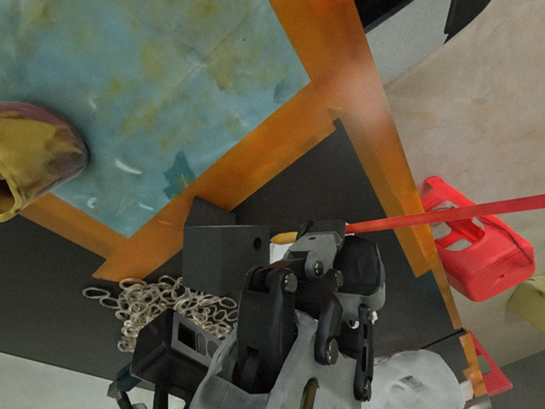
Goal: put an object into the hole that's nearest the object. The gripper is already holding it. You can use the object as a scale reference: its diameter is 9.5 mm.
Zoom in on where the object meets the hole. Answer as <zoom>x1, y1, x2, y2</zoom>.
<zoom>220, 190, 320, 290</zoom>
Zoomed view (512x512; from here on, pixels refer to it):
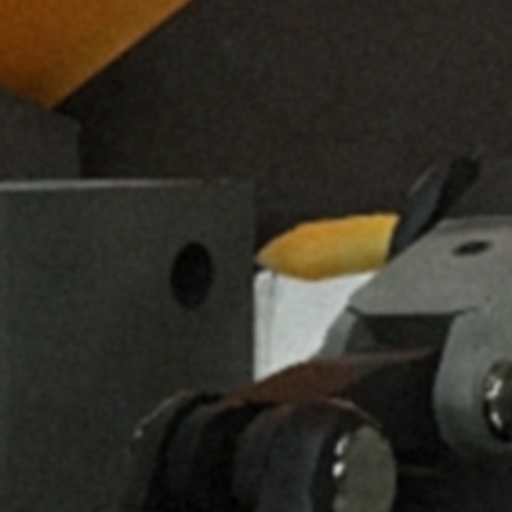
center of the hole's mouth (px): (192, 276)
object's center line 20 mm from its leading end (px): (352, 246)
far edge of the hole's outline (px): (213, 277)
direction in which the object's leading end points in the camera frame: [-0.79, 0.21, 0.57]
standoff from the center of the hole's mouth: 5.9 mm
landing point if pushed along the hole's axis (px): (227, 258)
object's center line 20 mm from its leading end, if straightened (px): (355, 266)
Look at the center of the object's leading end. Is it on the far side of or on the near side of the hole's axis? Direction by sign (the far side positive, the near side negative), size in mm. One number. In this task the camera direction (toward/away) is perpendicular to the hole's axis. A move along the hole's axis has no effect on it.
9.4
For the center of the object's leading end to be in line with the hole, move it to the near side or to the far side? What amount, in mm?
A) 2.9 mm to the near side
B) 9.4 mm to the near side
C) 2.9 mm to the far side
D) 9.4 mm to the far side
B
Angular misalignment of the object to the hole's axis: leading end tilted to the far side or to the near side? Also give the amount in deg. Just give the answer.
far side, 3°
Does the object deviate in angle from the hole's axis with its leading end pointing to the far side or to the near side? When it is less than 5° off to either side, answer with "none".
none
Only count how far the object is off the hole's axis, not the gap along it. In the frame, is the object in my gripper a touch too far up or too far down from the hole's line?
up
